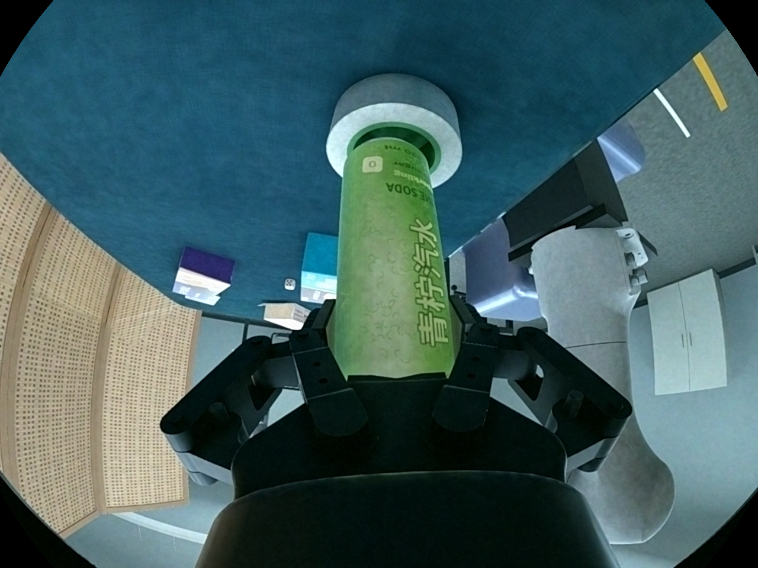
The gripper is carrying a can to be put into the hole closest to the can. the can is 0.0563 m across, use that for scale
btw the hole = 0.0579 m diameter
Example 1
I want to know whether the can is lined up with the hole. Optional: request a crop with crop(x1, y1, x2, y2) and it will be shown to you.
crop(180, 40, 600, 460)
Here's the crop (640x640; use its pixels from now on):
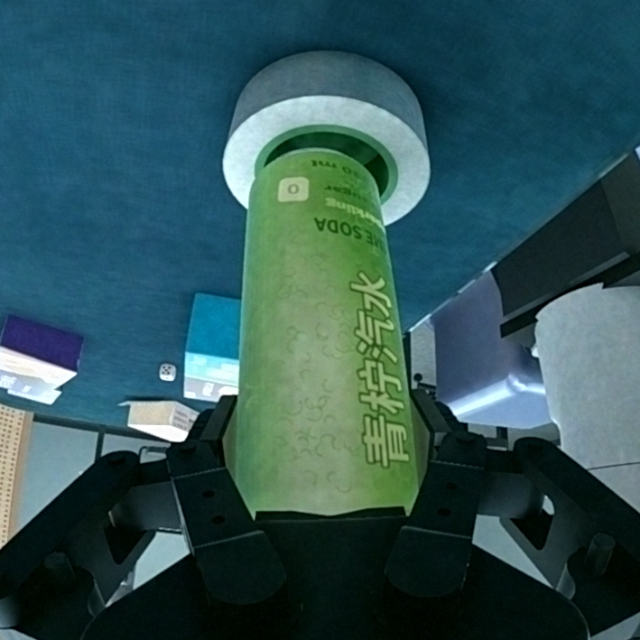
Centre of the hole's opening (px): (326,177)
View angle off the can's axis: 43 deg
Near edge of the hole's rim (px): (329,131)
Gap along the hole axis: 10.0 mm
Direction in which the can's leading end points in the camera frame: [-0.02, -0.91, 0.41]
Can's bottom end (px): (313,189)
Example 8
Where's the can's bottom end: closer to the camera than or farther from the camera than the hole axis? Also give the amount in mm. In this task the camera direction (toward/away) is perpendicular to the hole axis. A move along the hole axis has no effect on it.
Closer, 2.0 mm
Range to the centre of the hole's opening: 21.5 cm
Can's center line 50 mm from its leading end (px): (317,279)
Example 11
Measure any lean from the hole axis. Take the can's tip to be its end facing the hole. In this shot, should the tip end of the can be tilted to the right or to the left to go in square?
It should be tilted to the right.
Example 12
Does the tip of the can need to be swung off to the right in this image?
Yes.
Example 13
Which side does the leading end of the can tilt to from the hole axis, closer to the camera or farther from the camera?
Farther
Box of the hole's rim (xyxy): [263, 131, 389, 215]
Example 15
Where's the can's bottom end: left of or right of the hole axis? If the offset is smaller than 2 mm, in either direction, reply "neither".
Left
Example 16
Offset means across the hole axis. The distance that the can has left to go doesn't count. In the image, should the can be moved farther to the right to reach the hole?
Yes
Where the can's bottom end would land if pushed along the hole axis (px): (314,173)
